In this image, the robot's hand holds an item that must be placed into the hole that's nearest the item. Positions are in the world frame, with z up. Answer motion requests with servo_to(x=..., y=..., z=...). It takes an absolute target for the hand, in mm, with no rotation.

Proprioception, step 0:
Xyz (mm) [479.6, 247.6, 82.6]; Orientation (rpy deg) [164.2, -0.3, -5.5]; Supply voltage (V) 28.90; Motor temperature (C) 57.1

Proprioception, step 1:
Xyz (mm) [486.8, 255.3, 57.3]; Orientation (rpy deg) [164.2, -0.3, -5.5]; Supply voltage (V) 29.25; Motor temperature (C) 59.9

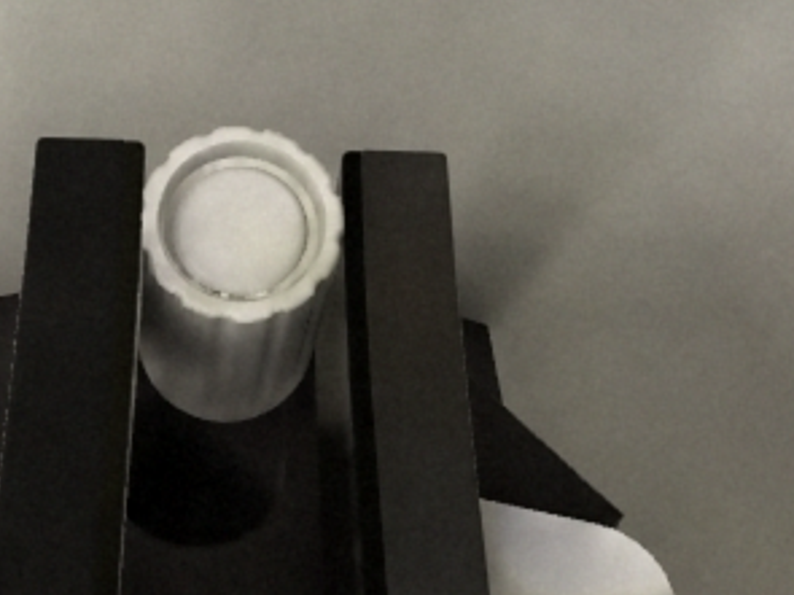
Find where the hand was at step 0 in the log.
[479.6, 247.6, 82.6]
